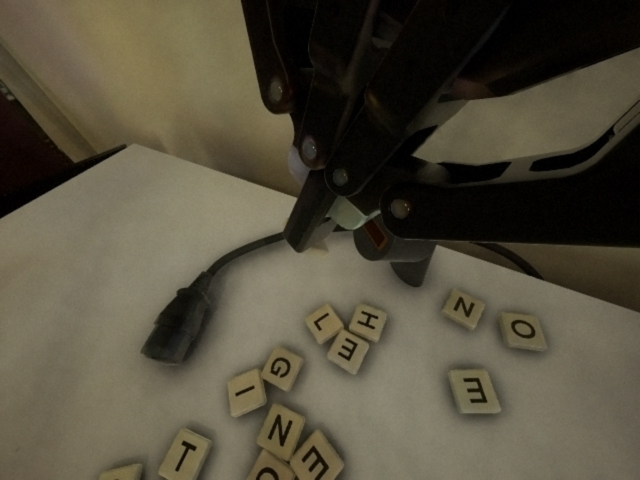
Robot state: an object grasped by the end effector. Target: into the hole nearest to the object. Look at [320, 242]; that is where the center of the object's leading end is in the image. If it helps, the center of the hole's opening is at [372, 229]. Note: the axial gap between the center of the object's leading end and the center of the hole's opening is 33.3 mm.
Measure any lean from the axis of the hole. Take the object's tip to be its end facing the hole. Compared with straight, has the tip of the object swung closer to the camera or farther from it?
farther
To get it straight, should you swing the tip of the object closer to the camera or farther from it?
closer
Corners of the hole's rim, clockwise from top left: [367, 211], [385, 237], [378, 247], [360, 221]
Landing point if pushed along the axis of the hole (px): [371, 245]
